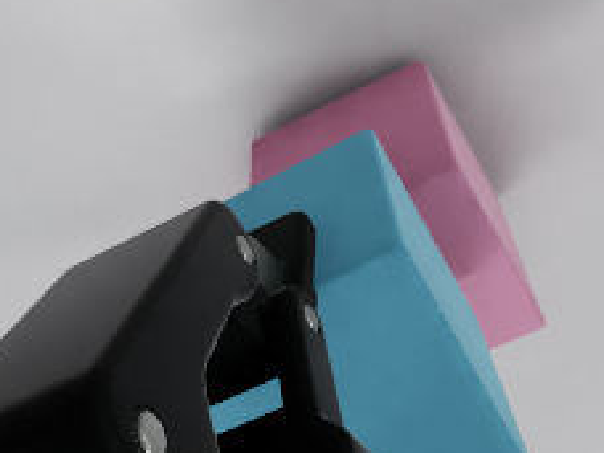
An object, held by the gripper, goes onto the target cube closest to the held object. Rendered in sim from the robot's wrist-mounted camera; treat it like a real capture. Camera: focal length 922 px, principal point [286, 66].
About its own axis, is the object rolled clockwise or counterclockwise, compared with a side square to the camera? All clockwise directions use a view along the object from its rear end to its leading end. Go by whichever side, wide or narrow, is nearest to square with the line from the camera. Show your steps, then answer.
Across its leading end, its midline runs from [213, 329] to [426, 225]
Square to the camera, that would run from [198, 287] to [438, 269]
So it's rolled about 24° counterclockwise
So: Counterclockwise

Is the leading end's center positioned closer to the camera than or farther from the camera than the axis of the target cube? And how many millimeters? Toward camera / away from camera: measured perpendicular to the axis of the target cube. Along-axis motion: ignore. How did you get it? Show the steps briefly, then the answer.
Leading end at [318, 278], target cube at [400, 296]
Gap along the axis ≈ 10.3 mm
Pushed straight on, it lands at [316, 252]
Its miss has a component of 54.5 px closer to the camera
Scale that way ≈ 2.99 px/mm
Offset = 54.5 / 2.99 = 18.2 mm
So: 18.2 mm closer

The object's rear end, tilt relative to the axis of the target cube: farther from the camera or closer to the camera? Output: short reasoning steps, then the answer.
Leading end at [318, 278]
10 mm back along its center line: [319, 299]
If it were straight, that would be at [320, 305]
The difference has a component of 6.0 px closer to the camera
At about 3.24 px/mm, that's 6.0 / 3.24 = 1.9 mm
Its rear end leans asin(1.9 / 10) = 11° that way, so its leading end points farther from the camera
So: Closer

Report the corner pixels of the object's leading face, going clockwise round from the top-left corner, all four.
[152, 235], [370, 124], [478, 320], [271, 417]

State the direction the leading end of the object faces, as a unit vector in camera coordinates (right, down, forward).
[-0.01, -0.28, 0.96]
